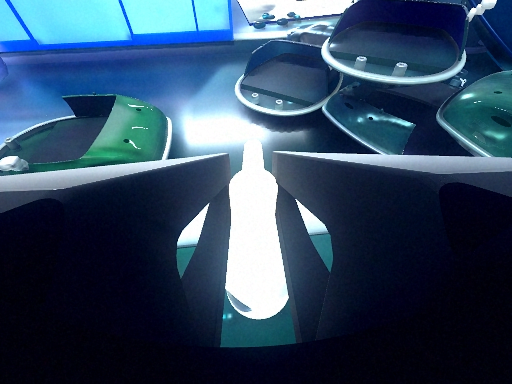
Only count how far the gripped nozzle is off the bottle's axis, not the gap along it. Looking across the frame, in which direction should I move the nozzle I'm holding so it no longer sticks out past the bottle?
To the right.
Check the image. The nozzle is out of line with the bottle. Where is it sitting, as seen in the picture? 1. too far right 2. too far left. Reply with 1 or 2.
2
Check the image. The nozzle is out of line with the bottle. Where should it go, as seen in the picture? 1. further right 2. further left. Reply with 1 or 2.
1
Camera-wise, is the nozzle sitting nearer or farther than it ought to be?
nearer
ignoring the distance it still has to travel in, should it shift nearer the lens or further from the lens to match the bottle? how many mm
further from the lens, 3.9 mm
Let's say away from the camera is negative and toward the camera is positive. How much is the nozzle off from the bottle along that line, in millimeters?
+3.9 mm
